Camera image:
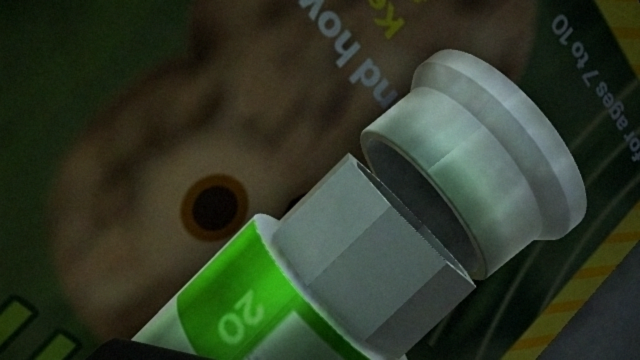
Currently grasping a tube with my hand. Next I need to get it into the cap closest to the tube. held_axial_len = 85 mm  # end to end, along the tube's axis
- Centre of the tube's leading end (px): (410, 216)
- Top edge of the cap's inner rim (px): (367, 141)
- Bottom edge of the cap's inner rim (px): (474, 272)
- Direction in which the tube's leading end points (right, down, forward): [0.70, -0.70, -0.11]
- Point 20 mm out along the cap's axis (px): (317, 289)
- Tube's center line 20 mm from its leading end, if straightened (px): (287, 315)
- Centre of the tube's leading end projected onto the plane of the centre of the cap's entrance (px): (446, 187)

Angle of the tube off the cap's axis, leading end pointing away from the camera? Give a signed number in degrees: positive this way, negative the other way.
-16.5

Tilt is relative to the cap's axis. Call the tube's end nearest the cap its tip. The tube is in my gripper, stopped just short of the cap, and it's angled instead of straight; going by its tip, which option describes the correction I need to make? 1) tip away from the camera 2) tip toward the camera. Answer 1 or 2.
1

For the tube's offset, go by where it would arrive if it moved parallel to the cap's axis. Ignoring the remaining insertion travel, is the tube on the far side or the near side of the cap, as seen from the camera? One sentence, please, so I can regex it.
It is on the near side.

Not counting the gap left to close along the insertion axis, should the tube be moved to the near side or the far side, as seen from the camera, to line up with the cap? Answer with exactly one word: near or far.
far

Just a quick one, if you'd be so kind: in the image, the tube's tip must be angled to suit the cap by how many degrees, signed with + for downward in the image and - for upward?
+5.2°

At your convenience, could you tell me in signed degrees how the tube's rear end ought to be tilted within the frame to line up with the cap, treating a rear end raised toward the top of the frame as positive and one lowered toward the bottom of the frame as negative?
+5.2°
